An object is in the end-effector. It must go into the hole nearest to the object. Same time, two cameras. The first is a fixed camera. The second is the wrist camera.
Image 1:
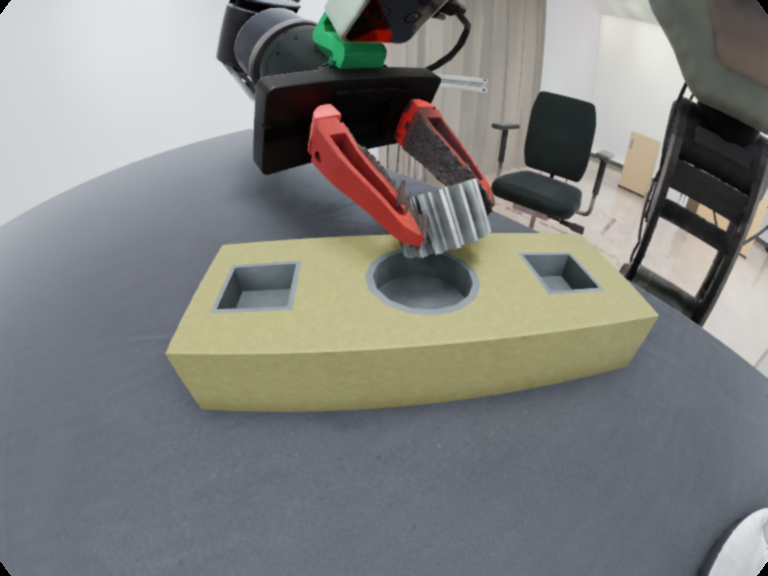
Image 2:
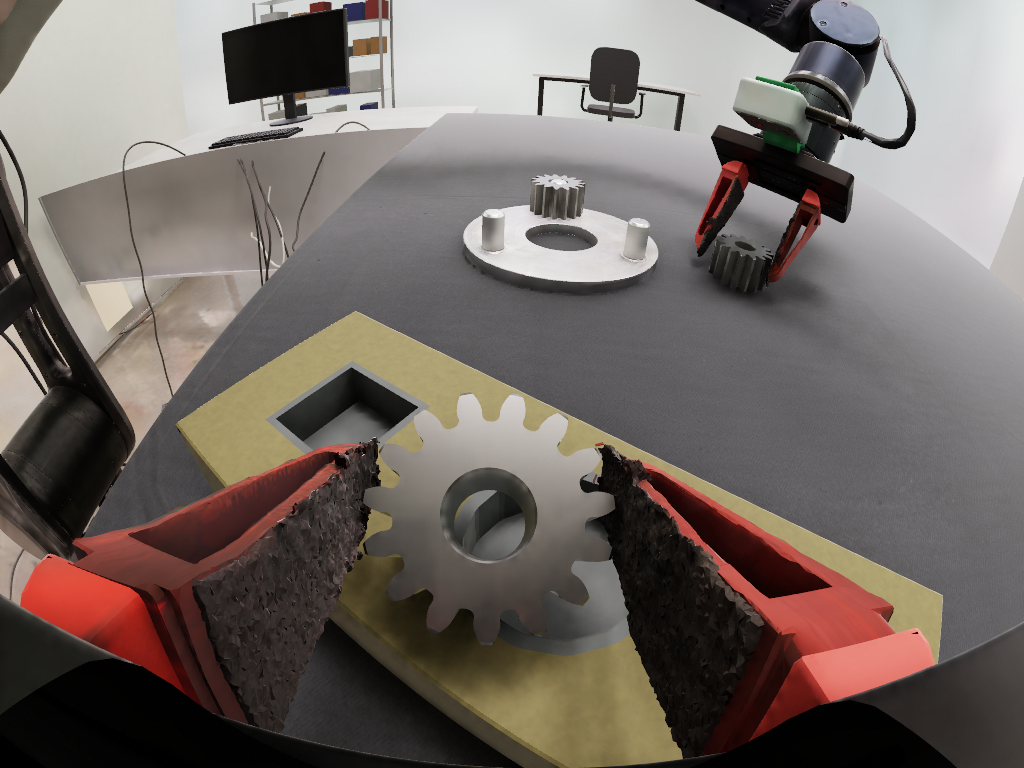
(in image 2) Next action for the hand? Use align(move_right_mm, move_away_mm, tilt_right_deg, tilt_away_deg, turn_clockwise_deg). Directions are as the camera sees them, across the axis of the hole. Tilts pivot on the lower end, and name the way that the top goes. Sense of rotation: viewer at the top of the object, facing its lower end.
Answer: align(16.0, 2.5, -4, 29, 0)
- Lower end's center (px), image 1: (447, 243)
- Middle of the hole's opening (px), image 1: (423, 276)
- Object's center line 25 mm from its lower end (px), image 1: (431, 191)
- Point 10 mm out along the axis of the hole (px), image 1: (425, 257)
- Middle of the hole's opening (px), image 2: (559, 549)
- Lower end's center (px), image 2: (489, 524)
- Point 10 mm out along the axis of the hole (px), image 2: (565, 526)
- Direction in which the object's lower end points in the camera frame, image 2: [-0.04, 0.35, 0.94]
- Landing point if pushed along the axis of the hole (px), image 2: (489, 551)
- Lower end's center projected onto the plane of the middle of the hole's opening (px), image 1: (444, 263)
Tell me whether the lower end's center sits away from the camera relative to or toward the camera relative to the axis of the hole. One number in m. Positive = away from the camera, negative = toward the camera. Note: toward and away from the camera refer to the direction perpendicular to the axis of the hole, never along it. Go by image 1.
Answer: 0.0132
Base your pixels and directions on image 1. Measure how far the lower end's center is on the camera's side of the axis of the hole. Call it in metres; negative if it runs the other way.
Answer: -0.0132
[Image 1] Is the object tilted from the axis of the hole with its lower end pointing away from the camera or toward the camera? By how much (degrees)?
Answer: Toward, 19 degrees
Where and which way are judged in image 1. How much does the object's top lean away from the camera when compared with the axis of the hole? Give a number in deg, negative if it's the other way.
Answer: 19
